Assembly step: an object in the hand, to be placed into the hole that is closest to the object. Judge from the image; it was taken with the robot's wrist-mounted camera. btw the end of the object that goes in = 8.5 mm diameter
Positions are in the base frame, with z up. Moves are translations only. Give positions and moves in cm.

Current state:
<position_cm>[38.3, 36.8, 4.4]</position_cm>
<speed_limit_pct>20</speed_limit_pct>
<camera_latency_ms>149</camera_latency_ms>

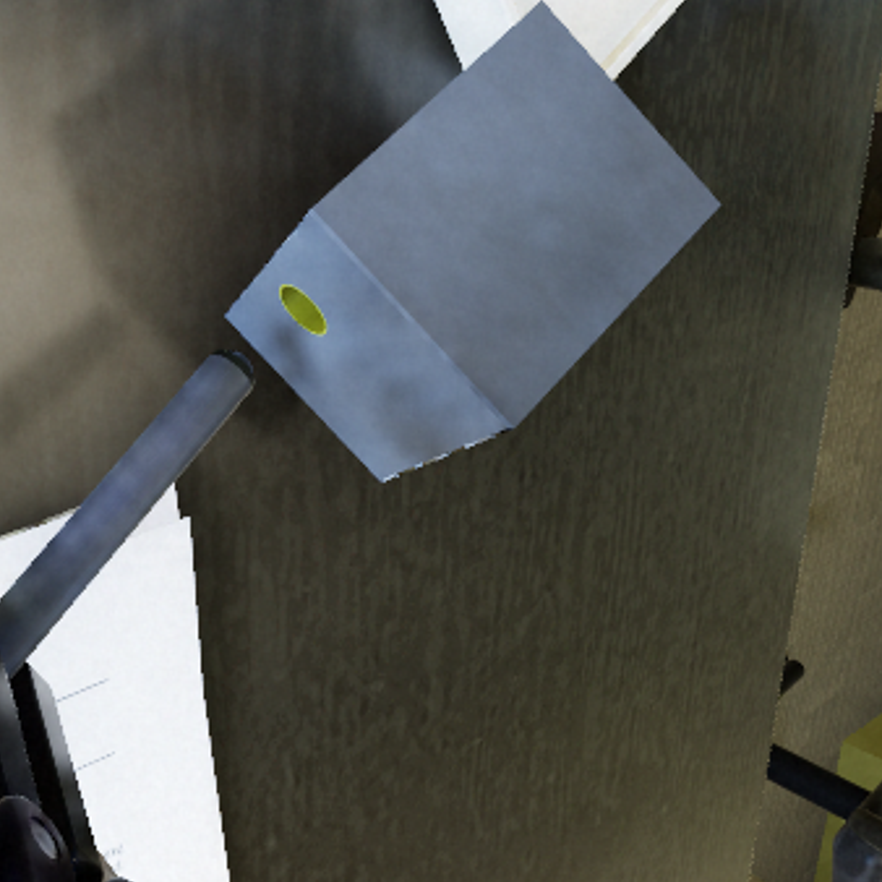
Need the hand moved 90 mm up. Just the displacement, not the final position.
[0.0, 0.0, 9.0]
